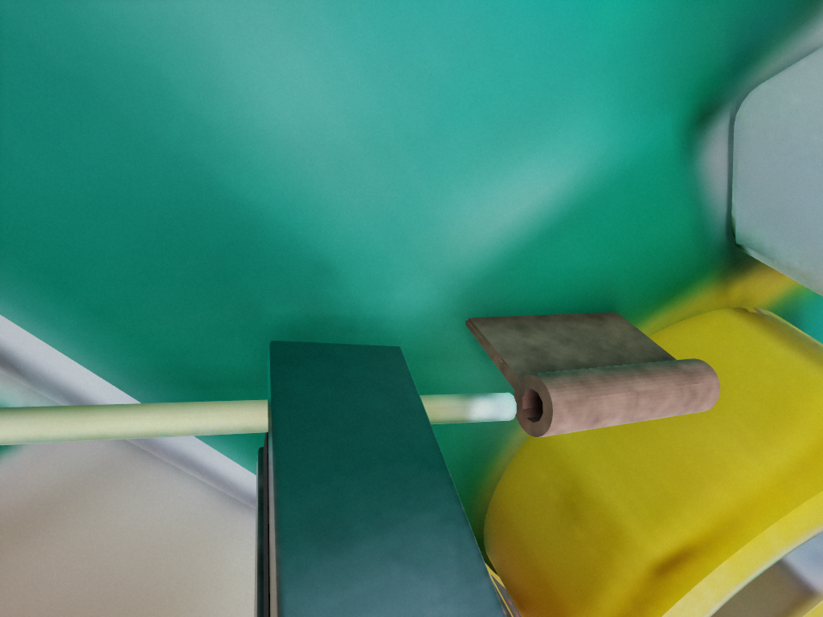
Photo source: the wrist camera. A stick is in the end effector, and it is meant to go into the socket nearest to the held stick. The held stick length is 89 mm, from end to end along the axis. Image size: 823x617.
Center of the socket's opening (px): (532, 405)
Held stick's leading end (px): (509, 406)
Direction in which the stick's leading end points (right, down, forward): [0.94, 0.03, 0.34]
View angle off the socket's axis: 53°
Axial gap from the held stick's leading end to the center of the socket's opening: 1.6 mm
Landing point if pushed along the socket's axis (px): (516, 405)
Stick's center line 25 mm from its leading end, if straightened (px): (392, 421)

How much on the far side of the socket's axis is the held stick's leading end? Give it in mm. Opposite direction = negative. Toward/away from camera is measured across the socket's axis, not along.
+5.0

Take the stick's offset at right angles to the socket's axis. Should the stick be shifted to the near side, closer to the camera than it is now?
Yes

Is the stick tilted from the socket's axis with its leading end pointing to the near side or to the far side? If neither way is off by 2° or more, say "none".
Near side

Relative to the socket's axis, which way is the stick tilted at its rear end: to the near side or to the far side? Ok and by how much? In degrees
Far side, 5°

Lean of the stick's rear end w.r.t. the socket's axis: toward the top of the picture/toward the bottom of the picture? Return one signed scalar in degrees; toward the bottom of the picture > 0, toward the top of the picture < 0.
-4

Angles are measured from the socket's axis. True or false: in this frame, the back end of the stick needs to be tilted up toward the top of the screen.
False
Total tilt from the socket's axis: 7°
